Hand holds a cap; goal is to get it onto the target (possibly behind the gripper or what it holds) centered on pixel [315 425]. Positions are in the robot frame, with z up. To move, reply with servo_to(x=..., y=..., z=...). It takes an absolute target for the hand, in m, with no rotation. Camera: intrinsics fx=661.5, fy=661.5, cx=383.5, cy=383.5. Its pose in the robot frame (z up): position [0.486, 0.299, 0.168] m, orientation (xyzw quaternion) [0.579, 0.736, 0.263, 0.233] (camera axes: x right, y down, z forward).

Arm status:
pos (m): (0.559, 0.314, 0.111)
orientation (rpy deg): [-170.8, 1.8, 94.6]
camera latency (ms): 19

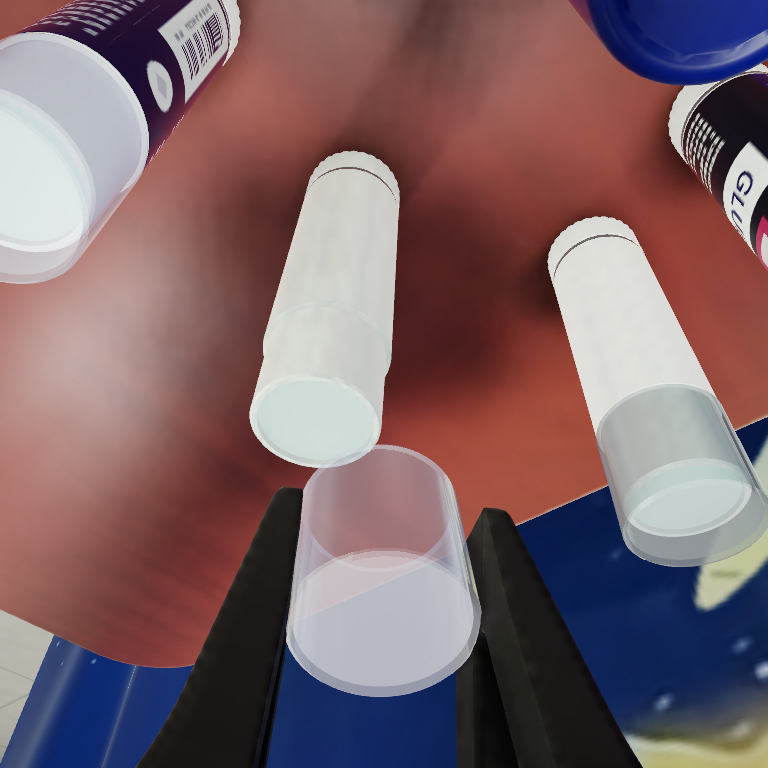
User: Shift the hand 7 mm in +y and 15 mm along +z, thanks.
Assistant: servo_to(x=0.559, y=0.321, z=0.126)
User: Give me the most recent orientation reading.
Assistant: [-170.8, 1.8, 94.6]
